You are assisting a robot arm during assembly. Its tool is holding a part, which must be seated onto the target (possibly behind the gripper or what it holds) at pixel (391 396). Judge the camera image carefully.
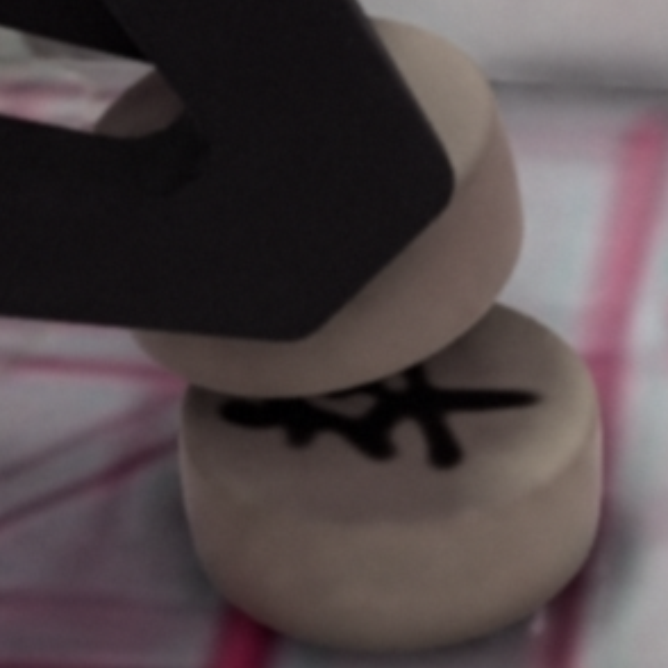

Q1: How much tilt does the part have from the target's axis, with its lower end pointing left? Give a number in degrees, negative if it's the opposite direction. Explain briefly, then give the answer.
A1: Lower end at x=325, y=262
10 mm back along its center line: x=285, y=140
If it were straight, that would be at x=315, y=128
The difference has a component of 31.0 px left
At about 16.58 px/mm, that's 31.0 / 16.58 = 1.9 mm
Its upper end leans asin(1.9 / 10) = 11° that way, so its lower end points right
So: -11
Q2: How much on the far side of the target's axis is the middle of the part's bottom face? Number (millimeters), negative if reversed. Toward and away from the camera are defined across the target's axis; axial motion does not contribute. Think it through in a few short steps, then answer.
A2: Lower end at x=325, y=262, target at x=391, y=396
Gap along the axis ≈ 4.9 mm
Pushed straight on, it lands at x=330, y=324
Its miss has a component of 75.7 px to the far side
Scale that way ≈ 9.02 px/mm
Offset = 75.7 / 9.02 = 8.4 mm
So: 8.4
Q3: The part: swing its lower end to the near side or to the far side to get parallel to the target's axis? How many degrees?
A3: near side, 5 degrees
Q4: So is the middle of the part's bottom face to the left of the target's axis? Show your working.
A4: Lower end at x=325, y=262, target at x=391, y=396
Gap along the axis ≈ 4.9 mm
Pushed straight on, it lands at x=330, y=324
Its miss has a component of 55.6 px left
Scale that way ≈ 15.79 px/mm
Offset = 55.6 / 15.79 = 3.5 mm
So: yes
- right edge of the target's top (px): x=599, y=384
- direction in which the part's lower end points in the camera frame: [0.07, 0.69, 0.72]
